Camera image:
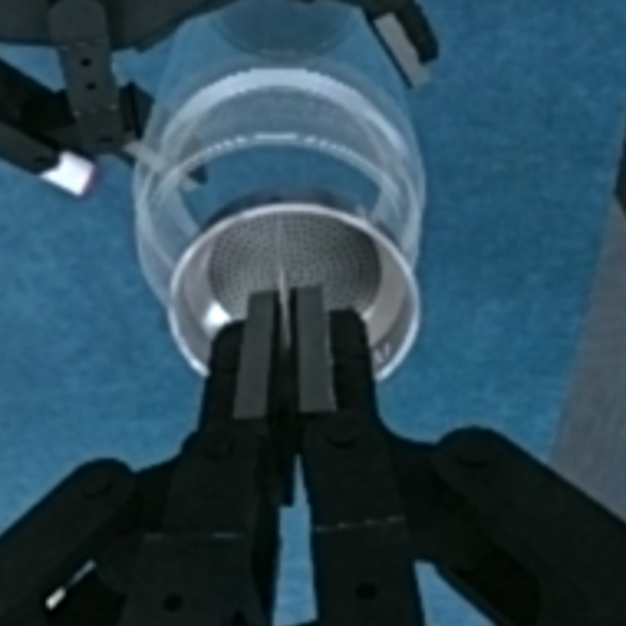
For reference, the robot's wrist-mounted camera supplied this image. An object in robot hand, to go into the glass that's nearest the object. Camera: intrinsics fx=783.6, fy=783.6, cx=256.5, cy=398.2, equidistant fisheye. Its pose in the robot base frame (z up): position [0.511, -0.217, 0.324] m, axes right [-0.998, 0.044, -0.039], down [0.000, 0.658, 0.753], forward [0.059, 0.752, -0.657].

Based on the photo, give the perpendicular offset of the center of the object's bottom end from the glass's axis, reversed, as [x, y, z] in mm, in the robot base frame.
[3.7, -2.4, 0.0]
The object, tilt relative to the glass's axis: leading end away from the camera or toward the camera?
away
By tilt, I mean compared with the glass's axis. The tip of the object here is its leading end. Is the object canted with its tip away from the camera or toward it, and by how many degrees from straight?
Tip away from the camera, 6°
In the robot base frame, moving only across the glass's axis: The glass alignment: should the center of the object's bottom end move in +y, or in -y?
-y
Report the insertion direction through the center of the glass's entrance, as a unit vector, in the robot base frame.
[0.00, 0.00, -1.00]
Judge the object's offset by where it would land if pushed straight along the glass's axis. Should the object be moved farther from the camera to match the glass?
No
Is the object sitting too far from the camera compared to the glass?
Yes
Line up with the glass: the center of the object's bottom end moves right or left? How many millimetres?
left, 4 mm
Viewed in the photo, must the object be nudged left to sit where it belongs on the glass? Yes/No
Yes
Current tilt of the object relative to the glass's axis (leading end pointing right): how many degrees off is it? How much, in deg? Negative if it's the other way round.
+1
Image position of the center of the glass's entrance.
(277, 254)
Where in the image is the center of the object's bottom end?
(294, 275)
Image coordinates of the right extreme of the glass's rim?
(404, 258)
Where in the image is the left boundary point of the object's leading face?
(197, 272)
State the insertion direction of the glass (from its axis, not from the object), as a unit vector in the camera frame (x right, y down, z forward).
[0.04, -0.75, 0.66]
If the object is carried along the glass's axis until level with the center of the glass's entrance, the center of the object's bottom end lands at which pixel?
(294, 263)
